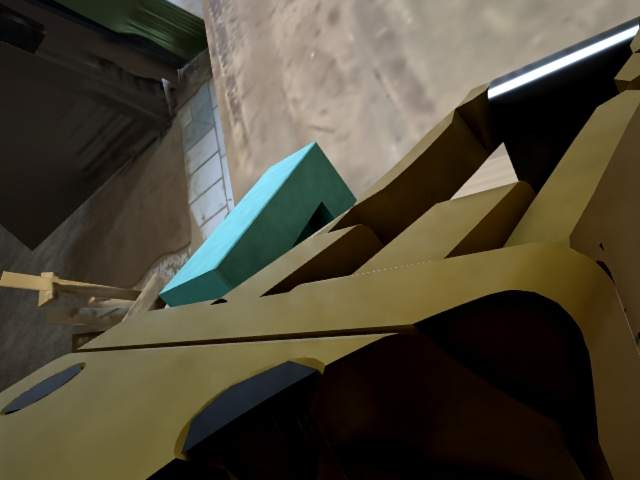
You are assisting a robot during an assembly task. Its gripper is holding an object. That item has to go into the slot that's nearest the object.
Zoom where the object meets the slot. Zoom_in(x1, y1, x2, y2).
zoom_in(250, 160, 430, 340)
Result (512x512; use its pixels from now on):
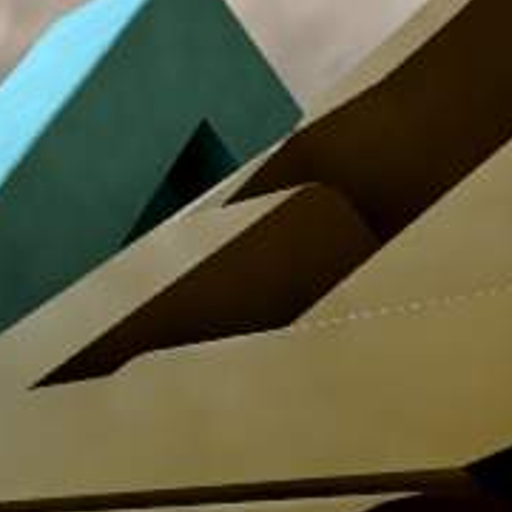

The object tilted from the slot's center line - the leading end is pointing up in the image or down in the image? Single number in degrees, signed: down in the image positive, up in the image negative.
-6

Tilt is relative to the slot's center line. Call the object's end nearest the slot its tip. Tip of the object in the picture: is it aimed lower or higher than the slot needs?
higher

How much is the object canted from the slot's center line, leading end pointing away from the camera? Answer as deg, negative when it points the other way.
10

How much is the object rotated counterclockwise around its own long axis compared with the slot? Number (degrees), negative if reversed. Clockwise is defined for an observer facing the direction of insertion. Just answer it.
-13

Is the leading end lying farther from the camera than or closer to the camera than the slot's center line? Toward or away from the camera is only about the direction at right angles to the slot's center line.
farther

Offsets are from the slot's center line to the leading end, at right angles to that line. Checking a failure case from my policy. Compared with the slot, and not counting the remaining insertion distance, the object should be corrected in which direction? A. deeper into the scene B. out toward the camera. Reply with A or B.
B
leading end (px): [246, 212]
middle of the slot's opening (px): [172, 237]
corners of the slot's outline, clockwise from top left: [203, 116], [249, 178], [137, 378], [80, 308]
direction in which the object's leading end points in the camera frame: [-0.69, 0.18, 0.70]
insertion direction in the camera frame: [-0.75, 0.33, 0.57]
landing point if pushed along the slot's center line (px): [208, 228]
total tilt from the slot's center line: 12 deg
